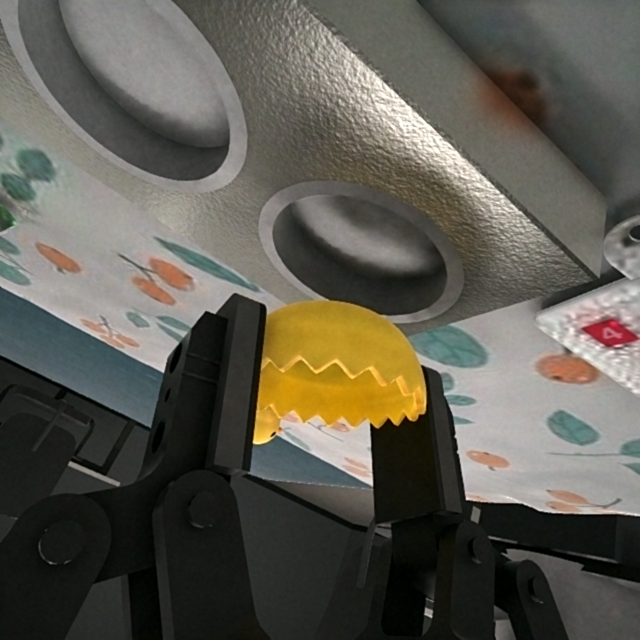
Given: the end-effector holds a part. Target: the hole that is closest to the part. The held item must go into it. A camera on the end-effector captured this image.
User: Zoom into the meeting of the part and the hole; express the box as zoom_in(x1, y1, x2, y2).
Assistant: zoom_in(220, 150, 560, 490)
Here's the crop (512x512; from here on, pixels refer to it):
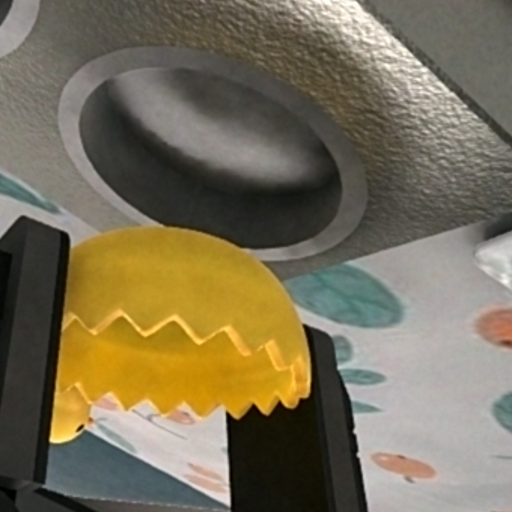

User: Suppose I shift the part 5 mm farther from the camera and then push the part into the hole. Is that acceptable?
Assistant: No. That move goes the wrong way. Swing the part's rear end 14 degrees left, pivoting on its leading end. Shift the part 5 mm closer to the camera. Then push it straight in.
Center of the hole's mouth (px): (204, 170)
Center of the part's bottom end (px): (170, 259)
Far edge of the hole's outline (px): (179, 233)
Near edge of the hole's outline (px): (240, 82)
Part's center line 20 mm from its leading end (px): (157, 373)
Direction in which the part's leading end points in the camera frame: [0.12, -0.90, 0.43]

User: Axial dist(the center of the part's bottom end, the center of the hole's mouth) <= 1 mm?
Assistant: No
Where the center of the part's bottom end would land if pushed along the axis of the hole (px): (199, 187)
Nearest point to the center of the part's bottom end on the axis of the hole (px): (174, 244)
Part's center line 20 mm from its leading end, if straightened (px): (128, 364)
